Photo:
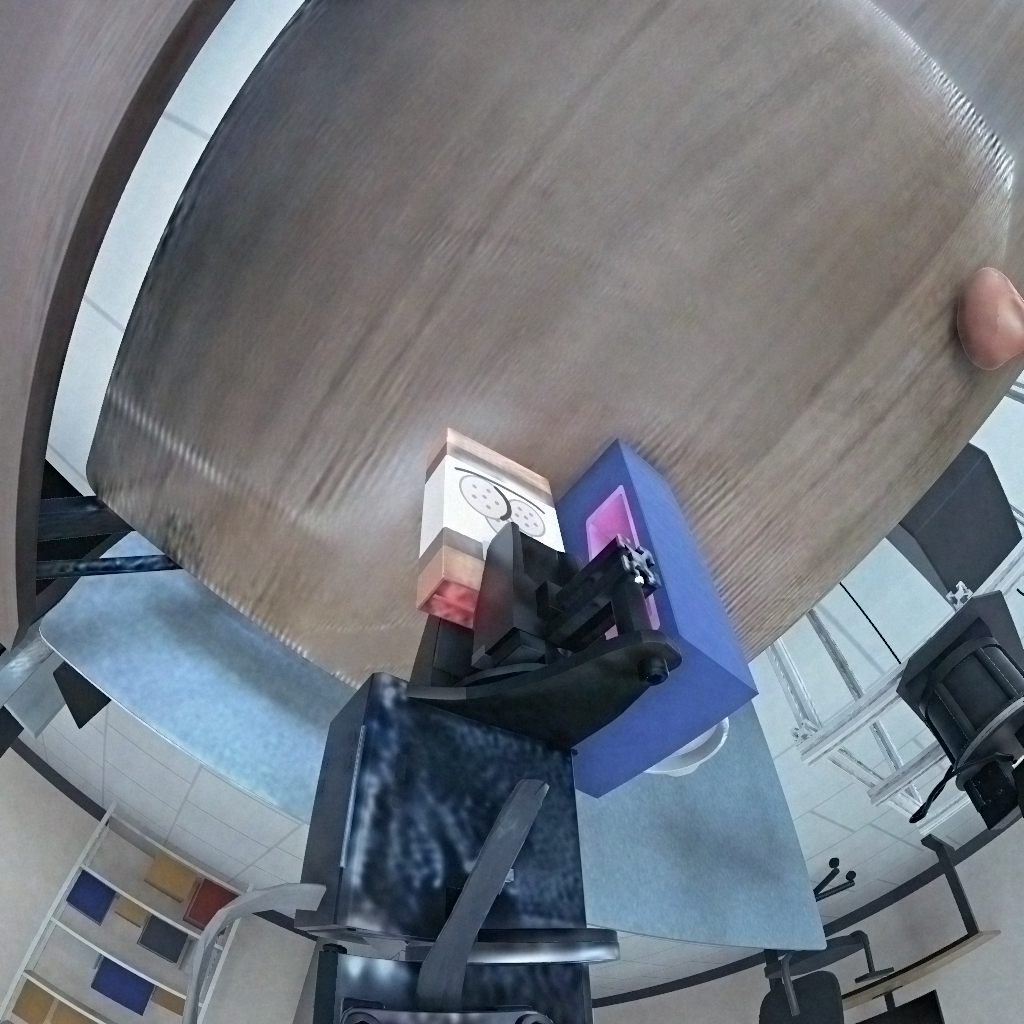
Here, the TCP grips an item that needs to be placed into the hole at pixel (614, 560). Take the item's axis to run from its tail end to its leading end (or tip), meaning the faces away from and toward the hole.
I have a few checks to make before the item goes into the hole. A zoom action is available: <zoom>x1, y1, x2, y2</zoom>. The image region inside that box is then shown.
<zoom>320, 420, 680, 780</zoom>
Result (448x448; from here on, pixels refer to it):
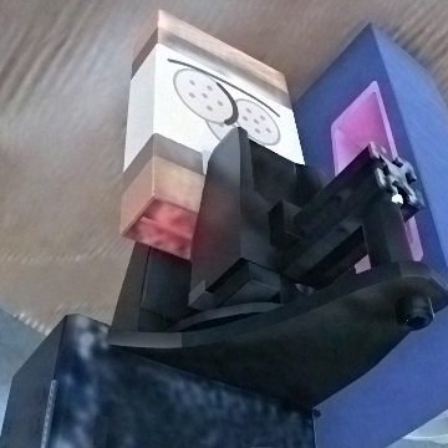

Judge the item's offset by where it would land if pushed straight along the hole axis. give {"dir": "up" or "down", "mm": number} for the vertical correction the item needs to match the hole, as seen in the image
{"dir": "up", "mm": 12.0}

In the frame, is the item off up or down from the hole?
down

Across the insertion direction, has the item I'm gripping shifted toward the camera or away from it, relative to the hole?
It has shifted away from the camera.

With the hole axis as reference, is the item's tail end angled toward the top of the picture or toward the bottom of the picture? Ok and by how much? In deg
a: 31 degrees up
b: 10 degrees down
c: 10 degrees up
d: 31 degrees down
b

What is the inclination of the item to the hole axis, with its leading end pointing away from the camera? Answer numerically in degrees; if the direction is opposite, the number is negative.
13

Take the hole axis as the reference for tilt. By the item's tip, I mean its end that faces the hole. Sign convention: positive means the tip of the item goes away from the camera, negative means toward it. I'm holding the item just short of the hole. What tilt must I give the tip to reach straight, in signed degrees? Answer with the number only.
-13

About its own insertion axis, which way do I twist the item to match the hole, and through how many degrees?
Counterclockwise, through 5 degrees.

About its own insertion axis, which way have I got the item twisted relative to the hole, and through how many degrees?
Clockwise, through 5 degrees.

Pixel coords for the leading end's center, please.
[286, 169]

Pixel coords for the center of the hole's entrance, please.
[366, 175]

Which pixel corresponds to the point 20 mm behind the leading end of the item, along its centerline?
[227, 143]

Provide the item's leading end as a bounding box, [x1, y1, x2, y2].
[256, 72, 327, 294]

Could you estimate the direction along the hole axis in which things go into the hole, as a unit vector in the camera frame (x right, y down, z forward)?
[0.79, 0.58, 0.22]

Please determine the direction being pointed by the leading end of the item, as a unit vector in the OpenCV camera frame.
[0.82, 0.39, 0.42]

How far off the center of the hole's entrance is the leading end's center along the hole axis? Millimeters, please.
15.2 mm

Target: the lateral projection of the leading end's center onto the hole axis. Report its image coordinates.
[324, 143]

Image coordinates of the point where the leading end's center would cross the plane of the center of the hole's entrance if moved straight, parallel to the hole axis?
[326, 198]

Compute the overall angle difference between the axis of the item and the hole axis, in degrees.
16
